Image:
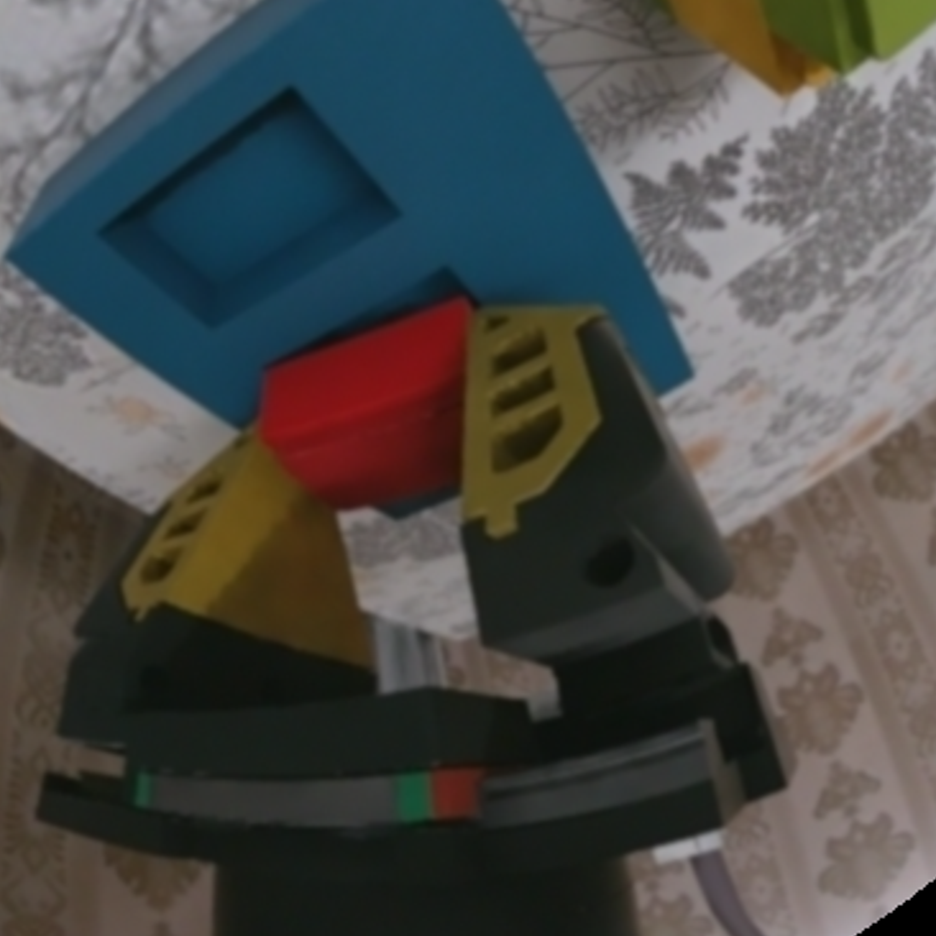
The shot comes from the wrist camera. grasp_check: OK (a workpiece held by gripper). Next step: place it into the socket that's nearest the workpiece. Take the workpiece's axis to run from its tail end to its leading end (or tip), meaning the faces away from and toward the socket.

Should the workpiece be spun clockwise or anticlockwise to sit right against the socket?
anticlockwise
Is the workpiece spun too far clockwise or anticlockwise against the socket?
clockwise
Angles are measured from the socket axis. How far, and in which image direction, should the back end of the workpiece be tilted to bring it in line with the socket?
4° to the right
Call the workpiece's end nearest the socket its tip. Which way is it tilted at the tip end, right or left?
right
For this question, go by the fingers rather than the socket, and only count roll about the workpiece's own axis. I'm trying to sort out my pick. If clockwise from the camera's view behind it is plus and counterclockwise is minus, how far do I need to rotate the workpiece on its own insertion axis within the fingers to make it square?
-8°
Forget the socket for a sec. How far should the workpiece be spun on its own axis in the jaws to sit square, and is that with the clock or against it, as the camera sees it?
8 degrees against the clock
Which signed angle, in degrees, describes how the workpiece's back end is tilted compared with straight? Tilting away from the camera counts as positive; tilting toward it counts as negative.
-2°
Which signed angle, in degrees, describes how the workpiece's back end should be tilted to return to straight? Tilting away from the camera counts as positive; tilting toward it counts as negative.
+2°
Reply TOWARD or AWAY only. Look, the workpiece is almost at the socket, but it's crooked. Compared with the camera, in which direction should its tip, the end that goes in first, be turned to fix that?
TOWARD
